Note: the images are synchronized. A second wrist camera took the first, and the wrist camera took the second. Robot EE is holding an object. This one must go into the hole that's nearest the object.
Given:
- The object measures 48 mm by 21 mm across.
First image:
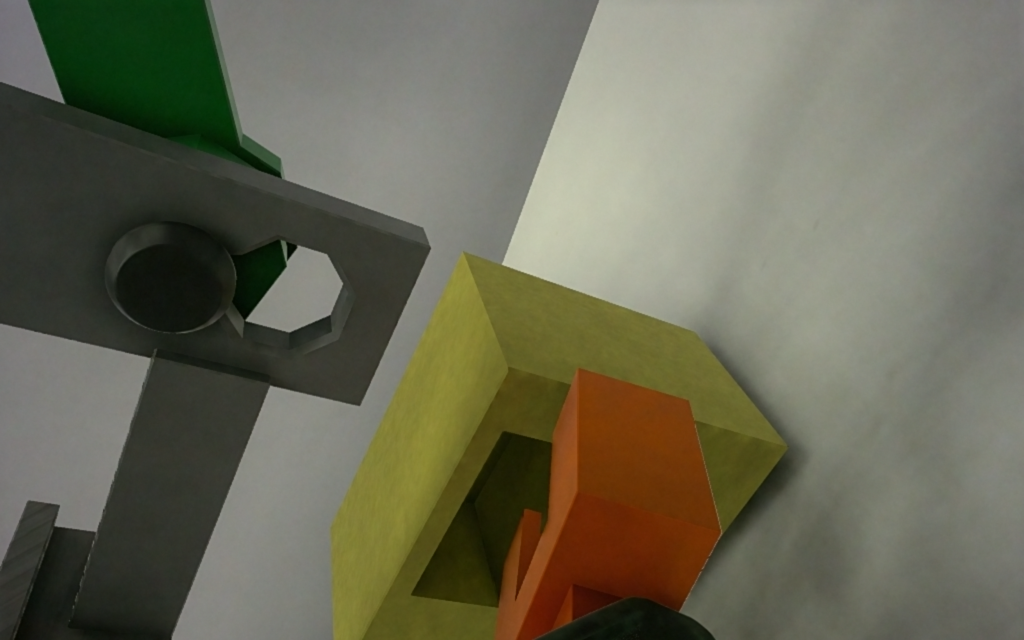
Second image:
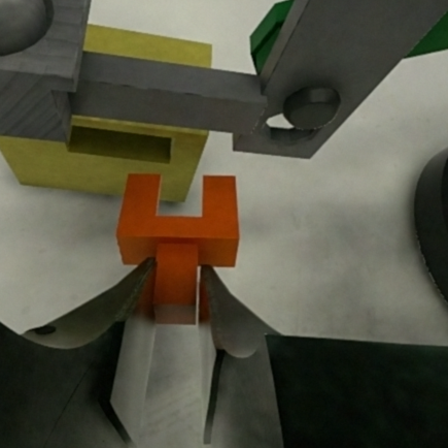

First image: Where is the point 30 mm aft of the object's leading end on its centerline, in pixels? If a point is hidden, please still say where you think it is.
(593, 606)
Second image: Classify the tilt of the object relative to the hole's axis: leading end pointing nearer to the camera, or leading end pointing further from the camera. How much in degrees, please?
Further, 18.5°
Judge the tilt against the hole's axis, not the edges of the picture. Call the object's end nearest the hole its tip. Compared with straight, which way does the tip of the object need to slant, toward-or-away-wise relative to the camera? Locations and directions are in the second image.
Toward the camera
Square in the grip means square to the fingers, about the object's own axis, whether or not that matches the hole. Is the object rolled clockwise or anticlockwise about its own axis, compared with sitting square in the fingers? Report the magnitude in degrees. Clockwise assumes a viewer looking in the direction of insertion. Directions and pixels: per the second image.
Anticlockwise, 0.6°
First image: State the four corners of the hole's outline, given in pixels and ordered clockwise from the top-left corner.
(503, 430), (598, 454), (500, 608), (410, 595)
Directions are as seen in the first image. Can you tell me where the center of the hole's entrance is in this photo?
(501, 526)
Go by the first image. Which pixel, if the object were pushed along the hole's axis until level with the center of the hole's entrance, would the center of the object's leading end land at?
(561, 420)
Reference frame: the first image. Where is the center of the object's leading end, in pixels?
(590, 486)
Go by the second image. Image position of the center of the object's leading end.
(182, 190)
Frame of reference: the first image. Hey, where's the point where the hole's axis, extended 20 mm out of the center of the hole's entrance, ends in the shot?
(521, 597)
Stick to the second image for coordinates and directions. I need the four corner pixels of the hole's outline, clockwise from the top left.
(59, 123), (175, 138), (169, 164), (67, 151)
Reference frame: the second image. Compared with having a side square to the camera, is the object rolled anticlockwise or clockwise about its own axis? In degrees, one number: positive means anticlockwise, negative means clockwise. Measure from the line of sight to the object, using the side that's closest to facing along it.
3.8
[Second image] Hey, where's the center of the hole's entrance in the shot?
(119, 145)
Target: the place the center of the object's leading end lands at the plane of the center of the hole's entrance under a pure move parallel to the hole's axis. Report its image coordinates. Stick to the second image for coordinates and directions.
(184, 152)
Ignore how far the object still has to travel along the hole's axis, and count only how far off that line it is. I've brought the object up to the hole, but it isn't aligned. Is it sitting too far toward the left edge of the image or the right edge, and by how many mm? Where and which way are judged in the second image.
The right edge, 32 mm
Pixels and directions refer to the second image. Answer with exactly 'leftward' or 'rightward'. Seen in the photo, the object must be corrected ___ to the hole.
leftward
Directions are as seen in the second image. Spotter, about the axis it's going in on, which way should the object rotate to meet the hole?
Clockwise
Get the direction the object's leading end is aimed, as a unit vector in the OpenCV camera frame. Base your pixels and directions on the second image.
[0.03, -0.76, 0.65]
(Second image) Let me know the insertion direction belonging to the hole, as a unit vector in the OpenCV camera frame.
[0.04, -0.92, 0.38]
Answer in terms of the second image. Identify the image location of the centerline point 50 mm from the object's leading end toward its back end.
(176, 285)
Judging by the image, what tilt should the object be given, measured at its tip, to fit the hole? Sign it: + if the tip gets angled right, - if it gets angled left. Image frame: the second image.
-2.0°
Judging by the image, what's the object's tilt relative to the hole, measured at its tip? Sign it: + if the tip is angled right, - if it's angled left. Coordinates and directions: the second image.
2.0°
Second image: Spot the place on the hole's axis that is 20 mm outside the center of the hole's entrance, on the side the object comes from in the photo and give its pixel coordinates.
(113, 182)
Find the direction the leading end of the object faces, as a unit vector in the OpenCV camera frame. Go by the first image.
[0.08, -0.42, 0.90]
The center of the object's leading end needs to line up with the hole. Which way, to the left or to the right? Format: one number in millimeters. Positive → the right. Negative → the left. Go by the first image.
-20
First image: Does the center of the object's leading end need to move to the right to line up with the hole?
No
